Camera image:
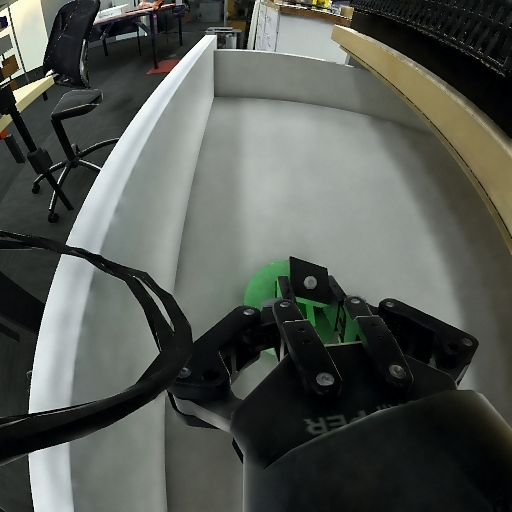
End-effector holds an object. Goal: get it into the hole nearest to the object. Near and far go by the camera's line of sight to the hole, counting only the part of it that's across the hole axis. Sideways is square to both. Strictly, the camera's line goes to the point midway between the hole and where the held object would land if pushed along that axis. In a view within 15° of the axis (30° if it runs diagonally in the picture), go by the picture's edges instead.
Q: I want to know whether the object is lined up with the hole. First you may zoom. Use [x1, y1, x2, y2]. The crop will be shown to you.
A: [250, 250, 360, 360]
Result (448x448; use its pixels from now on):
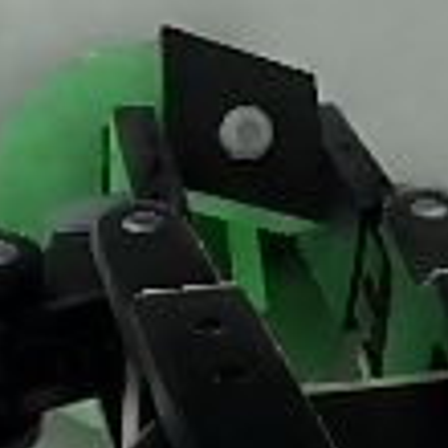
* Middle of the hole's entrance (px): [182, 217]
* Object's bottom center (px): [216, 147]
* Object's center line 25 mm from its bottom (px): [246, 123]
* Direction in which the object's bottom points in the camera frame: [0.00, 0.26, 0.97]
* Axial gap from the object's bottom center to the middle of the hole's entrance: 4.9 mm
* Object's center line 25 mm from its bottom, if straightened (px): [255, 80]
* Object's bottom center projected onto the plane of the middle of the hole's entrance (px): [209, 159]
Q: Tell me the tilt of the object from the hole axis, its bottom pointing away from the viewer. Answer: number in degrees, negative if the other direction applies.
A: 16
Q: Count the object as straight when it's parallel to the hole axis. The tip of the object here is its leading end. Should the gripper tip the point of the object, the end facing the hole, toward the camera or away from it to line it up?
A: Toward the camera
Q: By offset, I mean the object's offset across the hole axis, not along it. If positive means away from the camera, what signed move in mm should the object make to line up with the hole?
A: -12.5 mm
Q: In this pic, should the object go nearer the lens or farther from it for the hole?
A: Nearer
